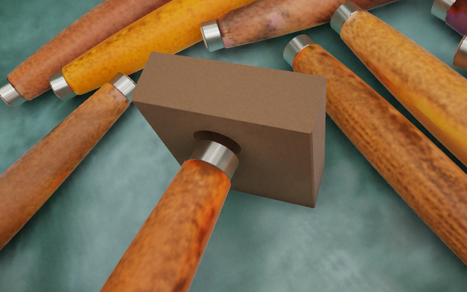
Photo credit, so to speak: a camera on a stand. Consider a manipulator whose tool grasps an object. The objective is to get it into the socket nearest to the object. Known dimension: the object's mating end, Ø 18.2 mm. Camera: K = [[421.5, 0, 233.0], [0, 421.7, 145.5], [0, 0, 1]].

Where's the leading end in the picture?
(219, 150)

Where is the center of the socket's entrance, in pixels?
(217, 142)

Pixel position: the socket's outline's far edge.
(214, 151)

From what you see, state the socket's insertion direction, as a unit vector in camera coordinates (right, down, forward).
[0.29, -0.88, 0.37]

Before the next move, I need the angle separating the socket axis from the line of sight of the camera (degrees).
69 degrees

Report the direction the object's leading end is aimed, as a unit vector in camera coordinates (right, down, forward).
[0.41, -0.80, 0.43]

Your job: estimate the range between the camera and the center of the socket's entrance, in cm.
16.4 cm

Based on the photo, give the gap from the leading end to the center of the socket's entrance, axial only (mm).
2.8 mm

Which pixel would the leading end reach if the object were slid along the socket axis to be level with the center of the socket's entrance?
(222, 143)

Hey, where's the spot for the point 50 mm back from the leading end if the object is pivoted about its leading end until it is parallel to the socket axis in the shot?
(175, 280)

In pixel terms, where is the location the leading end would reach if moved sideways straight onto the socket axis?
(214, 149)

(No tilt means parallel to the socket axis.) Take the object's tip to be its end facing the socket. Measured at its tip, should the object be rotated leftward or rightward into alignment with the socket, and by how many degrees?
Leftward, 8°

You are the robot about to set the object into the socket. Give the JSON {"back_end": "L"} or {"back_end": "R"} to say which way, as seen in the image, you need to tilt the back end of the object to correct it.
{"back_end": "R"}

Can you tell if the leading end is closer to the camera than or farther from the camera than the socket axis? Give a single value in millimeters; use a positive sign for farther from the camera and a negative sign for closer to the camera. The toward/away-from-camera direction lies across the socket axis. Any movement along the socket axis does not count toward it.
-0.6

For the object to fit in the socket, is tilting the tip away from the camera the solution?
No

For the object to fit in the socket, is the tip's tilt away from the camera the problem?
Yes

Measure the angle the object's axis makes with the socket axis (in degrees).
9 degrees
